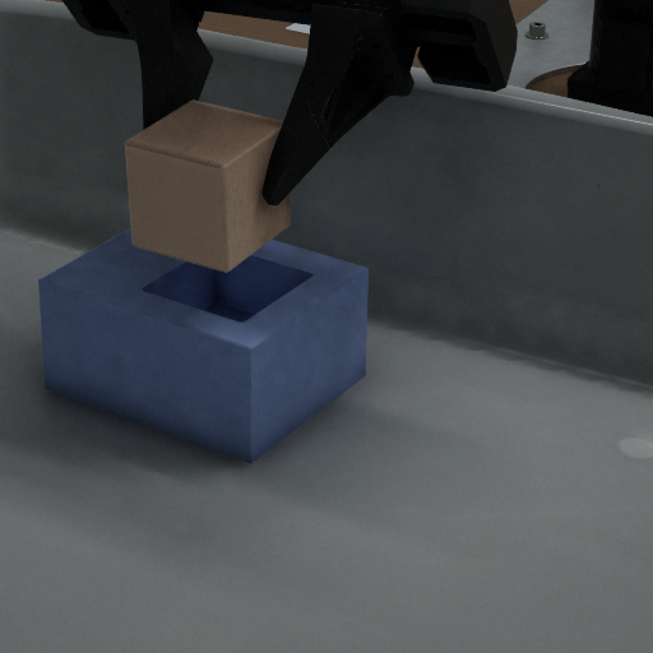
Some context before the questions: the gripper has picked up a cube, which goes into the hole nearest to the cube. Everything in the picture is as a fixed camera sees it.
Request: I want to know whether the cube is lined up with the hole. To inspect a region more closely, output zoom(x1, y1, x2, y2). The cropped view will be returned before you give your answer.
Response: zoom(40, 30, 420, 410)
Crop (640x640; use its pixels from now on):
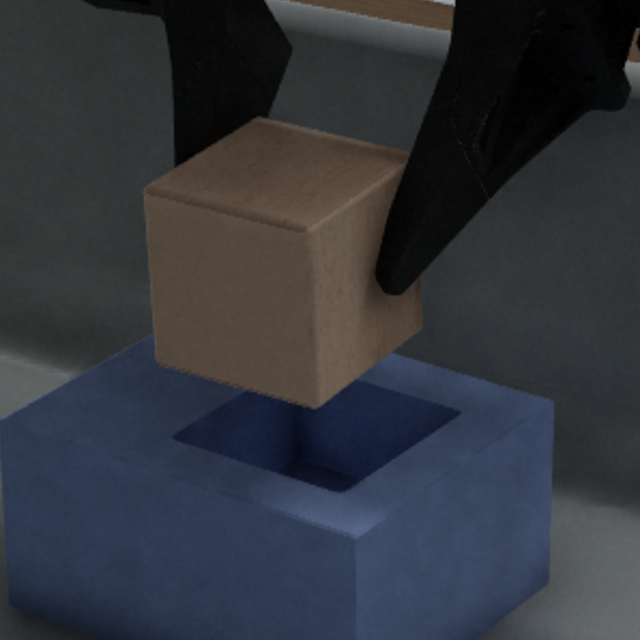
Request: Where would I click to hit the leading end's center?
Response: (290, 348)
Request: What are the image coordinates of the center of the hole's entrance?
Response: (317, 424)
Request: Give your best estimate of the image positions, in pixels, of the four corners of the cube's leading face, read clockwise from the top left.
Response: (153, 367), (266, 288), (425, 330), (316, 413)
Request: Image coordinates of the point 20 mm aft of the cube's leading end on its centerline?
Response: (286, 270)
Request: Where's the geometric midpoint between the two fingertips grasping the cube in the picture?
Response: (297, 274)
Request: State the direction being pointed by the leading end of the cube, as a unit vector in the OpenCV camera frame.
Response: [0.01, 0.86, 0.50]
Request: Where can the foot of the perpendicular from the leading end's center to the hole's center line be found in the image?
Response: (316, 326)
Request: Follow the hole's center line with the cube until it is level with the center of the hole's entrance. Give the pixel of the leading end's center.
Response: (292, 447)
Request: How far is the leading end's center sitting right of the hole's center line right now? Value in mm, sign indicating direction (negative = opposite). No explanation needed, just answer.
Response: -6.1
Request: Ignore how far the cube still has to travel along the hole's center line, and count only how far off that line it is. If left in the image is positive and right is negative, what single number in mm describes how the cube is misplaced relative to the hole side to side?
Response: +6.1 mm
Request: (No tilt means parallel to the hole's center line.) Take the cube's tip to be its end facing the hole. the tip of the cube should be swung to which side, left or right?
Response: left
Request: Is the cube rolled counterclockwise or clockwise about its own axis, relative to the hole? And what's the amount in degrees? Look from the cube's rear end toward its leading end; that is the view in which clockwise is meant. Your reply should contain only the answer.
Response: 2 deg counterclockwise
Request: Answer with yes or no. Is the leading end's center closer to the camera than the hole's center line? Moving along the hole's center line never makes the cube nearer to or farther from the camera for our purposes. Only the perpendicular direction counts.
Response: Yes
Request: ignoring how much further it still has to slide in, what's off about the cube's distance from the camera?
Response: it's too close
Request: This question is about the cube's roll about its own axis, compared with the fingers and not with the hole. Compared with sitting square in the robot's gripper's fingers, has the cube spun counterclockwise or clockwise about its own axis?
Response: Clockwise
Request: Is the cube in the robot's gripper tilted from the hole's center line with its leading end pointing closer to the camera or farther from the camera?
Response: Farther
